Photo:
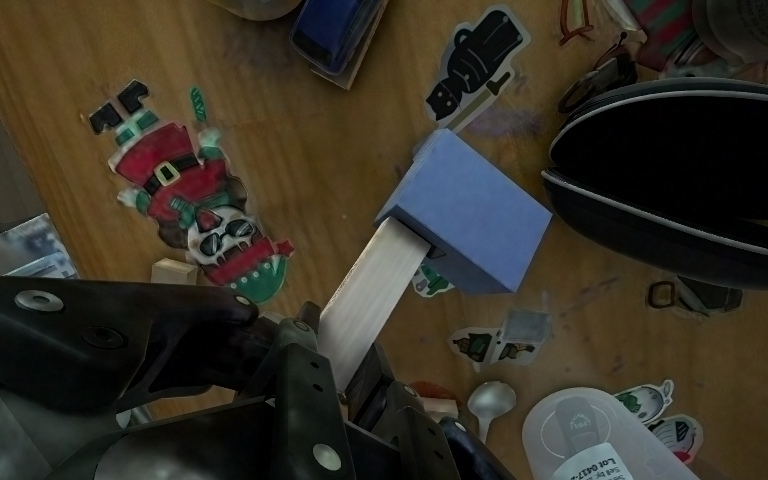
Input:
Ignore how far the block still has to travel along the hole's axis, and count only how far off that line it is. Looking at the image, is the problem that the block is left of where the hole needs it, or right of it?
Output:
It's left of it.

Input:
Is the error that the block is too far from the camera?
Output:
No

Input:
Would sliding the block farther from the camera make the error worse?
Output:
No
